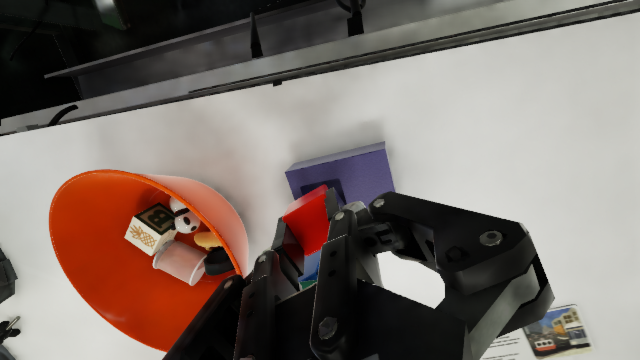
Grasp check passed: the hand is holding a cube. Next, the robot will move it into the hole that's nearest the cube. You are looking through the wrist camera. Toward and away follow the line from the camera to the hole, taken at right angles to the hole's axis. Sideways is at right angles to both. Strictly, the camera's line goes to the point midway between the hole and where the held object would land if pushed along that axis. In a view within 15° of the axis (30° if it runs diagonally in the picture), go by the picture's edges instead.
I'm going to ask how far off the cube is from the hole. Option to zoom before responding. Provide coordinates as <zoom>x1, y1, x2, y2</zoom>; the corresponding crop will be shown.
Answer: <zoom>270, 140, 380, 250</zoom>
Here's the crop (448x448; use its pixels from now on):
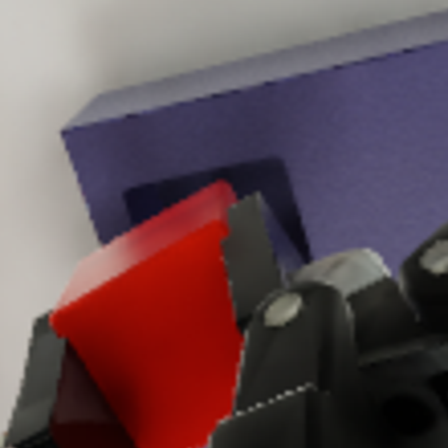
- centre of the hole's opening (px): (223, 248)
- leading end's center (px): (193, 291)
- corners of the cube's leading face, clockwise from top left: (74, 261), (224, 175), (311, 321), (163, 402)
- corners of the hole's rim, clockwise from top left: (119, 188), (282, 154), (327, 308), (169, 334)
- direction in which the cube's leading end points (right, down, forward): [0.04, -0.19, 0.98]
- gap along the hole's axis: 1.69 cm
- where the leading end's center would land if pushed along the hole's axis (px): (213, 249)
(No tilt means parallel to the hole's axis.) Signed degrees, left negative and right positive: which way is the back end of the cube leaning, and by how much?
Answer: +5°
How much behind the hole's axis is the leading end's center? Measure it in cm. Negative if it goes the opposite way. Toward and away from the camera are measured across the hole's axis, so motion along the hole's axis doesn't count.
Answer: +0.10
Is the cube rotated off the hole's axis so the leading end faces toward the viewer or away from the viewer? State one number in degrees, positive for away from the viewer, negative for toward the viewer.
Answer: +13
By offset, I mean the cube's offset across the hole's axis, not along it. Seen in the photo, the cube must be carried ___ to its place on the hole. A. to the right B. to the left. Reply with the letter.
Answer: A
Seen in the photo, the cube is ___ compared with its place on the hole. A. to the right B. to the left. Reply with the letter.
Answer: B
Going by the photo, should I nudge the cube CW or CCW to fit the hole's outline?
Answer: Nudge it 15° CW.
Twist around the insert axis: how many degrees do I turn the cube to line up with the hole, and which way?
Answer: 15°, clockwise
